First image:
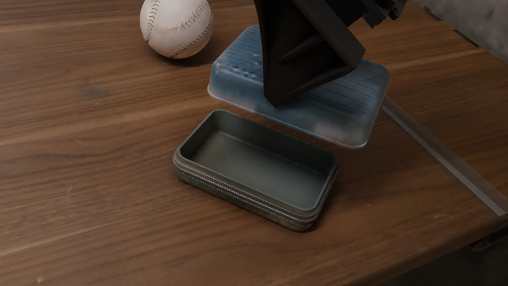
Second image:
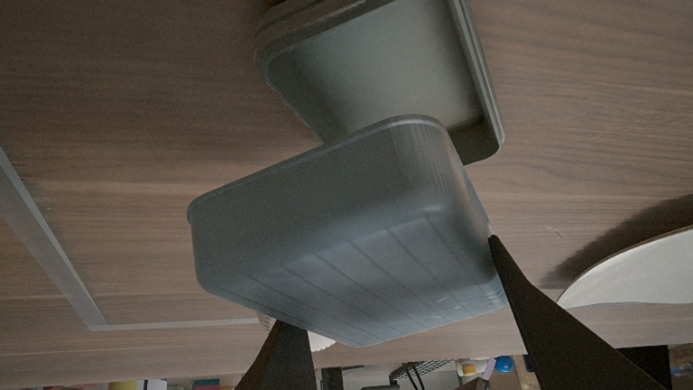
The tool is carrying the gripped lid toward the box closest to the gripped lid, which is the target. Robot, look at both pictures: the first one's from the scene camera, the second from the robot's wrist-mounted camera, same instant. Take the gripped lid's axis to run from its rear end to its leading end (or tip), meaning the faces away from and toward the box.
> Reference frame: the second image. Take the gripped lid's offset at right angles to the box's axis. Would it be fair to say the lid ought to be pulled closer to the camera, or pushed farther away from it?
pushed

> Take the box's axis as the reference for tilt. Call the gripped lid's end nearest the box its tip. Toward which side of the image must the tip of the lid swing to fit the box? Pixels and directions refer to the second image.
Right

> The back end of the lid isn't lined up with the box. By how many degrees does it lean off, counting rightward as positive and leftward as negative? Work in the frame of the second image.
+3°

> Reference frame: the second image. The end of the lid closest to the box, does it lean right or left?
It leans left.

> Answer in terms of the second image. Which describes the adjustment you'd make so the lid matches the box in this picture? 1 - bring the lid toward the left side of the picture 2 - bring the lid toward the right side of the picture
2

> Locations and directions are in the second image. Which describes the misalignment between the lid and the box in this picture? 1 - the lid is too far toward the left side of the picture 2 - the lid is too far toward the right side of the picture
1

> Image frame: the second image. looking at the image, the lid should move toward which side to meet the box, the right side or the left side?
the right side
